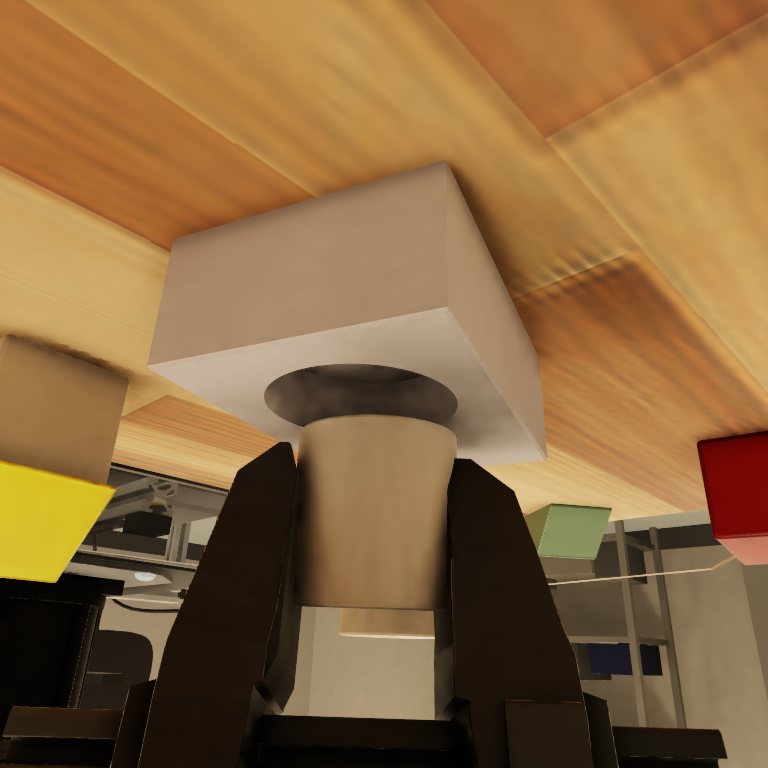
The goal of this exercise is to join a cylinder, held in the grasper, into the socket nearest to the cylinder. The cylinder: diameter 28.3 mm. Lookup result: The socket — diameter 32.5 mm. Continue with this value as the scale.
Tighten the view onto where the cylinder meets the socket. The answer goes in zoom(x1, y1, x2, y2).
zoom(230, 290, 580, 640)
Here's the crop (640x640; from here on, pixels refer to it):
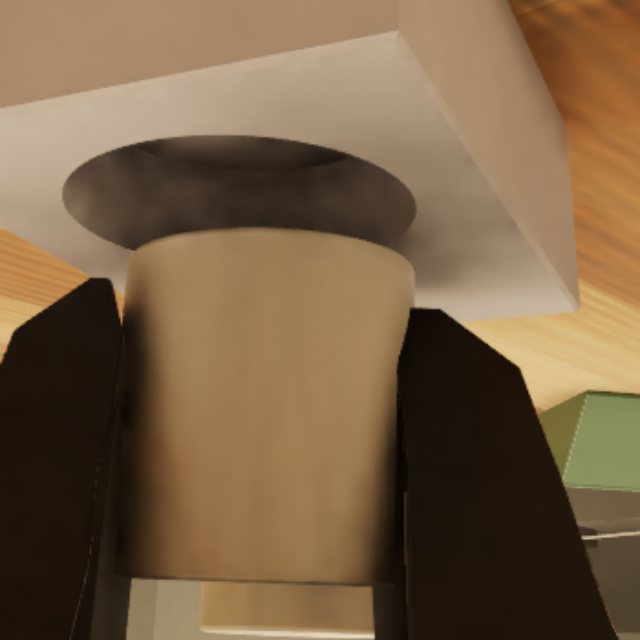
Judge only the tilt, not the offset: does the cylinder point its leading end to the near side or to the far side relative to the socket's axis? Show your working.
Leading end at (270, 267)
20 mm back along its center line: (263, 475)
If it were straight, that would be at (263, 473)
The difference has a component of 2.4 px to the far side
At about 1.69 px/mm, that's 2.4 / 1.69 = 1.4 mm
Its rear end leans asin(1.4 / 20) = 4° that way, so its leading end points to the near side
So: Near side
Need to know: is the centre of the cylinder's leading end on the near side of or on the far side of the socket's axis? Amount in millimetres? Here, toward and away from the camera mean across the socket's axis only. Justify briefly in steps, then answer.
Leading end at (270, 267), socket at (239, 211)
Gap along the axis ≈ 2.2 mm
Pushed straight in, it lands at (271, 246)
Its miss has a component of 33.7 px to the far side
Scale that way ≈ 3.7 px/mm
Offset = 33.7 / 3.7 = 9.1 mm
So: 9.1 mm to the far side
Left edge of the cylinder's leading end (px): (128, 261)
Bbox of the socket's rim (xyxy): [62, 135, 416, 268]
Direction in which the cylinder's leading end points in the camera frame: [0.03, -0.94, 0.34]
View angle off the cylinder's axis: 75°
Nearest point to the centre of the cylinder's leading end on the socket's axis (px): (238, 233)
